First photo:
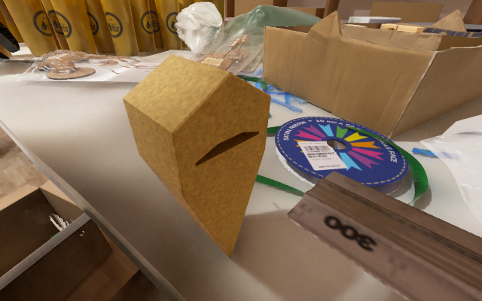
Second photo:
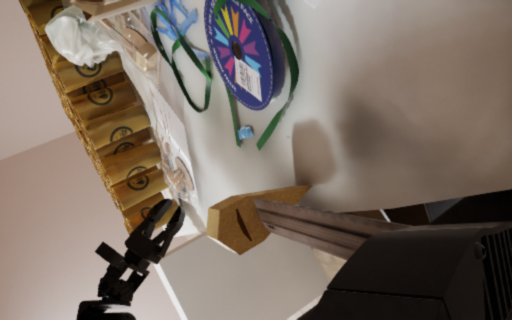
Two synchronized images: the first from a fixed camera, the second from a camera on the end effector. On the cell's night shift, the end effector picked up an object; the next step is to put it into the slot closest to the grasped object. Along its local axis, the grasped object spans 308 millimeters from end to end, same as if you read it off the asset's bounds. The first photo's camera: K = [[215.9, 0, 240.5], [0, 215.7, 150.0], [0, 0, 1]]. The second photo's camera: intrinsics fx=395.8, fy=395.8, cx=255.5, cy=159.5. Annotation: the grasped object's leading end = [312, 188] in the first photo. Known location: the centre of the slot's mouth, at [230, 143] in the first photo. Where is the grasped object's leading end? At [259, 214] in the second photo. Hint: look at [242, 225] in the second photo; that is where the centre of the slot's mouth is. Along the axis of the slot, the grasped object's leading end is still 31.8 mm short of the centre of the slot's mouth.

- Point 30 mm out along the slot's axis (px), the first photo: [297, 181]
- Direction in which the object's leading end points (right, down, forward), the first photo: [-0.70, -0.38, 0.61]
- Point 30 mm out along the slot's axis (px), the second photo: [255, 229]
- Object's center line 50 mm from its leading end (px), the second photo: [284, 221]
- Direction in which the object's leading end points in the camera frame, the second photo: [-0.36, 0.03, 0.93]
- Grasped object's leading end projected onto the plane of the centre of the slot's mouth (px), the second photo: [245, 212]
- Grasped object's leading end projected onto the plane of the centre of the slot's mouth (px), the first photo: [247, 150]

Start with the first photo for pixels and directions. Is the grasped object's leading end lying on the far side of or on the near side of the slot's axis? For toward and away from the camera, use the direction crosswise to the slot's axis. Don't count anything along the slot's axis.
Far side

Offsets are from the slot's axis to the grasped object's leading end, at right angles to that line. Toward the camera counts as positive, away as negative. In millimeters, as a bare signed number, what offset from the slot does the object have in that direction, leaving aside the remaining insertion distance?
-12.5

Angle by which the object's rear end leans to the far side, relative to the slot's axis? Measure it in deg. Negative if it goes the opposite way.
-3

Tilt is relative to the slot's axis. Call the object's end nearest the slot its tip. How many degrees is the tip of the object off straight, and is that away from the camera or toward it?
3°, away from the camera

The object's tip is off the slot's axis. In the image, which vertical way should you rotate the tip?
Up

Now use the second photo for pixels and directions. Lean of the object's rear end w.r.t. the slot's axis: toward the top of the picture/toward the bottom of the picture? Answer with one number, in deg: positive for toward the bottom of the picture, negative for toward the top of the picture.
2

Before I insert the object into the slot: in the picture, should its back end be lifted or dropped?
Lifted
